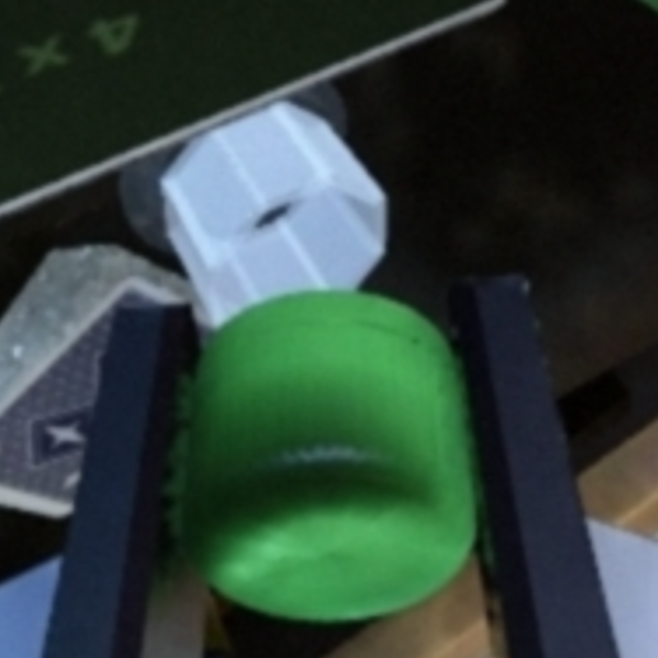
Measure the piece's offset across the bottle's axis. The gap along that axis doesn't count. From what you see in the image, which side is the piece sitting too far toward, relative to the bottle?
The left

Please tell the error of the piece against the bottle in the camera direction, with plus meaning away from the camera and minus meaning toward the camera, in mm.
+10 mm

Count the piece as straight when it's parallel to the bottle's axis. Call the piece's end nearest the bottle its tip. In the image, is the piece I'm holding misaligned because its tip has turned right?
Yes

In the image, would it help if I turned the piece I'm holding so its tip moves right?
No

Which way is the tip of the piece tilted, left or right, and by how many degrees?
Right, 25 degrees
